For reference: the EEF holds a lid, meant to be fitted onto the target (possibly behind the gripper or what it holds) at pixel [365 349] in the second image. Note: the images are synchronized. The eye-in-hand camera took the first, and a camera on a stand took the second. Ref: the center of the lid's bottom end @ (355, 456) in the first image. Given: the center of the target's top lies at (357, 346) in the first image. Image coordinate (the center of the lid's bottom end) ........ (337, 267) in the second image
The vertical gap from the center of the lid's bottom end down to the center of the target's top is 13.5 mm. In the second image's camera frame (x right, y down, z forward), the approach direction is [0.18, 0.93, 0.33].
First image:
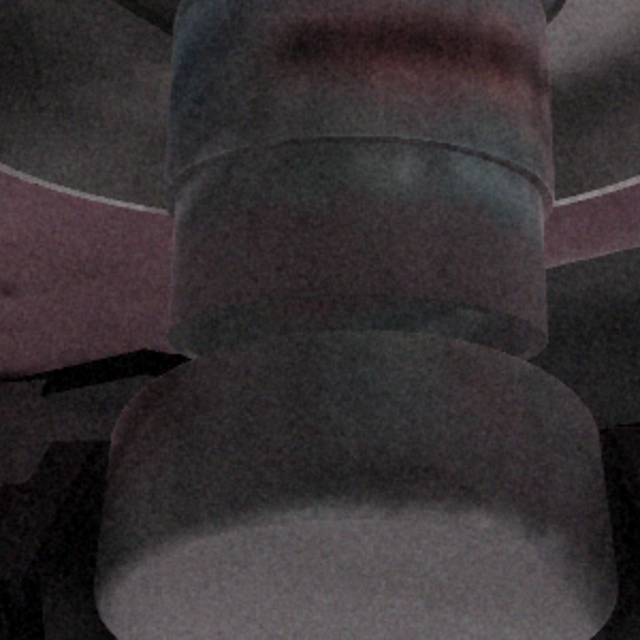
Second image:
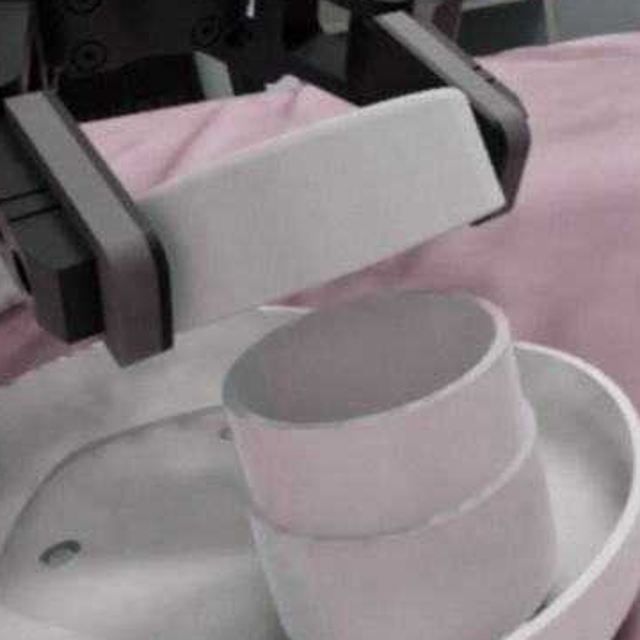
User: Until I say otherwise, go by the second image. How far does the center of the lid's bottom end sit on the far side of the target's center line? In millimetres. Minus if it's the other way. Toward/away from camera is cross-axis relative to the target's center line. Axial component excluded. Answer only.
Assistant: 2
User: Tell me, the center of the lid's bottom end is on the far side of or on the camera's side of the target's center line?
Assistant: far side
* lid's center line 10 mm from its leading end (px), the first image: (355, 538)
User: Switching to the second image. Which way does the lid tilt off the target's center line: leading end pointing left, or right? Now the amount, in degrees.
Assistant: 7 degrees right
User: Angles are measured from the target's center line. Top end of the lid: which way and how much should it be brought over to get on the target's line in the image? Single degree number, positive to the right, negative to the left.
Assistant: 7°
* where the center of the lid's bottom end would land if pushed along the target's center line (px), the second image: (356, 345)
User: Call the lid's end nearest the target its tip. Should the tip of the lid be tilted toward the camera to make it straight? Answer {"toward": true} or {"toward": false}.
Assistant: {"toward": false}
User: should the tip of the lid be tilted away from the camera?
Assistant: yes
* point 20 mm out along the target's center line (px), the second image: (336, 230)
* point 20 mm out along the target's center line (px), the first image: (356, 516)
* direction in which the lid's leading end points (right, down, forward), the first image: [-0.01, -0.80, 0.60]
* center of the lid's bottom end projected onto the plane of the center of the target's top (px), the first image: (356, 341)
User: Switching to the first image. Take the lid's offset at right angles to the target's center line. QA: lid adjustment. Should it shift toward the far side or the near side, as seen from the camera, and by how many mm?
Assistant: Far side, 3 mm
